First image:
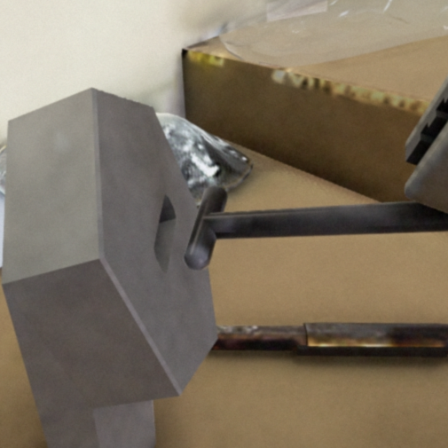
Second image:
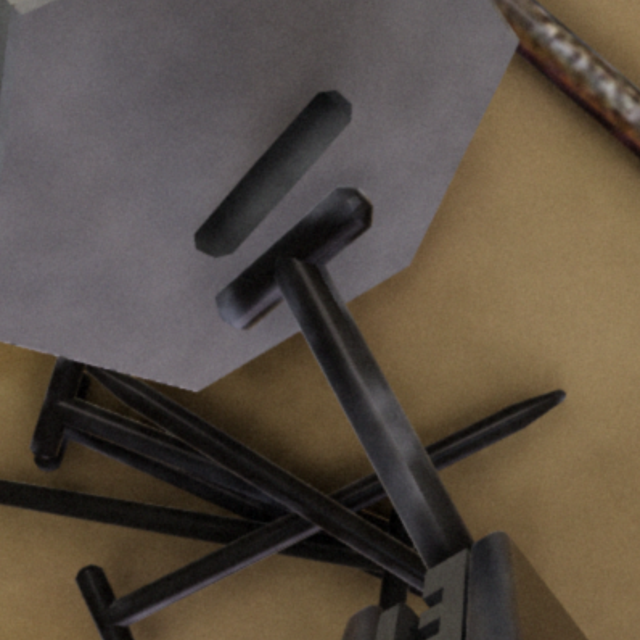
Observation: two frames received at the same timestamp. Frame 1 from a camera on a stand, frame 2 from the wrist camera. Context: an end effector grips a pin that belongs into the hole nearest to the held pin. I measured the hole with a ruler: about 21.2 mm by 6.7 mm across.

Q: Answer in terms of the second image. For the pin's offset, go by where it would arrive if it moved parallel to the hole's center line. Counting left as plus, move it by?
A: -3 mm

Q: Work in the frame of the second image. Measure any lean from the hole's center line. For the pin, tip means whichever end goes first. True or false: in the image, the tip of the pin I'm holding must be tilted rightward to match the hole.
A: False

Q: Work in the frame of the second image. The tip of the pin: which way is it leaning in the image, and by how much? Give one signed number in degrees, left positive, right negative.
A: -11°

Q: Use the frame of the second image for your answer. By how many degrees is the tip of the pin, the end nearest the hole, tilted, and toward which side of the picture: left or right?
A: 11° to the right

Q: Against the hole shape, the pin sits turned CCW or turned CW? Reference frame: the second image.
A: CCW

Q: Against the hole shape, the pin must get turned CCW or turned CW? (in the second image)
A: CW

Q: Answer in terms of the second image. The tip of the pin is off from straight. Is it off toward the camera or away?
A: toward

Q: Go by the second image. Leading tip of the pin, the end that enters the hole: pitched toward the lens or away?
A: Toward the lens

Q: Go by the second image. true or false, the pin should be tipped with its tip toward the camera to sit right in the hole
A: false
